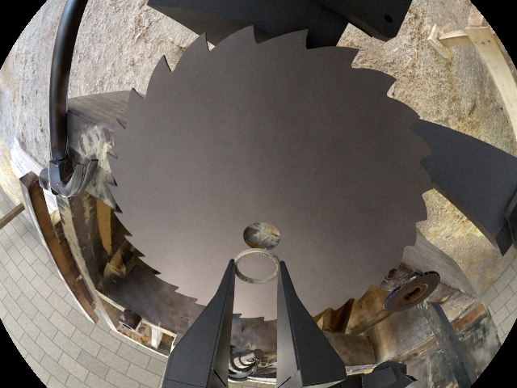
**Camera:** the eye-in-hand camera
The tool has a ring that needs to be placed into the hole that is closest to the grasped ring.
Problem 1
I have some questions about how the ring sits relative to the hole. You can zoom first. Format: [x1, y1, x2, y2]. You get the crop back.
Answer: [190, 150, 330, 290]
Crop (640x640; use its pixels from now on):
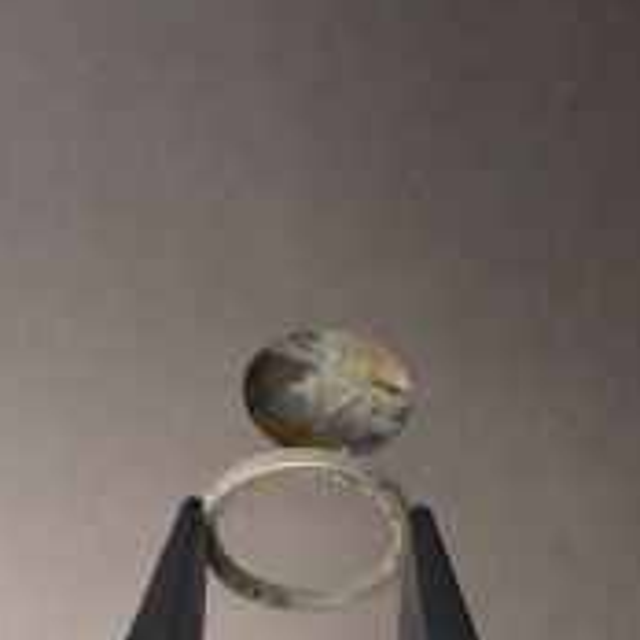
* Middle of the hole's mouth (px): (327, 398)
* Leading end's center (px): (306, 528)
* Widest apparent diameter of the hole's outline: 171 px
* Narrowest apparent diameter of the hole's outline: 129 px
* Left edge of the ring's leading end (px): (199, 518)
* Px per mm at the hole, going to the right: 5.6
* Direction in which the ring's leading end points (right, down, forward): [0.00, -0.40, 0.92]
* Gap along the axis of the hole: 36.5 mm
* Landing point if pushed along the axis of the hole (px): (329, 370)
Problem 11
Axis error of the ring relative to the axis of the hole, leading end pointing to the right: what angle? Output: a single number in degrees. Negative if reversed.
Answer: -5
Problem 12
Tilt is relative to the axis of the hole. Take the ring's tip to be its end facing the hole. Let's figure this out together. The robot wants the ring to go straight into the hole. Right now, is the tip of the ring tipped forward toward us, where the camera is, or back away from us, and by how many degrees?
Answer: Back away from us, 5 degrees.
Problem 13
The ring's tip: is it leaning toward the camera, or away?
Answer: away
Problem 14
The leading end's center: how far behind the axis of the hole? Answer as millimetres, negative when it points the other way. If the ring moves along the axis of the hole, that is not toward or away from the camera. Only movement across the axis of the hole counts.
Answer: -6.3
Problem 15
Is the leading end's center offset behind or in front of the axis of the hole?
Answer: In front
